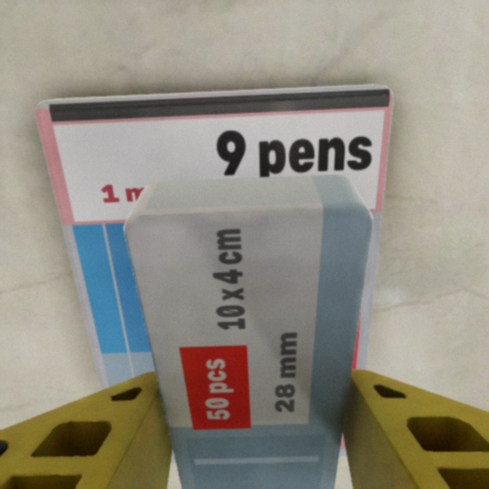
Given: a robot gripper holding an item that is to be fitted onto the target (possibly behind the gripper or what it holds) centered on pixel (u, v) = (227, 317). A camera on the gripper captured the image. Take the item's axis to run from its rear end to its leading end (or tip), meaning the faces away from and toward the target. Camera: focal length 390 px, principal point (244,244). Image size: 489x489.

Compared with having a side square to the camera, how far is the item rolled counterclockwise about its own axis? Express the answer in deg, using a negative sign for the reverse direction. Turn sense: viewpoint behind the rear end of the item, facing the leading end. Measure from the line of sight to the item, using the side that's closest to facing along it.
0
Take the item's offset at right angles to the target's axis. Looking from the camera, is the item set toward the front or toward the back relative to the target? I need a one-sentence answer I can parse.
It is set toward the front.
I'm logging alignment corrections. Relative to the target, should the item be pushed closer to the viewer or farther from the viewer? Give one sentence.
It should be pushed farther from the viewer.
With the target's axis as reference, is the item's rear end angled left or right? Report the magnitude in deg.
0 deg
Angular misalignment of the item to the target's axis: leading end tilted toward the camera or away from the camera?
toward
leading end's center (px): (253,372)
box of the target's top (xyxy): [28, 85, 397, 467]
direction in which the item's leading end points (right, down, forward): [0.00, -0.52, 0.86]
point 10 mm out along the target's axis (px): (226,335)
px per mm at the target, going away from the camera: 2.5
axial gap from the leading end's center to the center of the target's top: 36 mm
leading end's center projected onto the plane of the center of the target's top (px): (250,295)
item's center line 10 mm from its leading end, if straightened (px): (255,403)
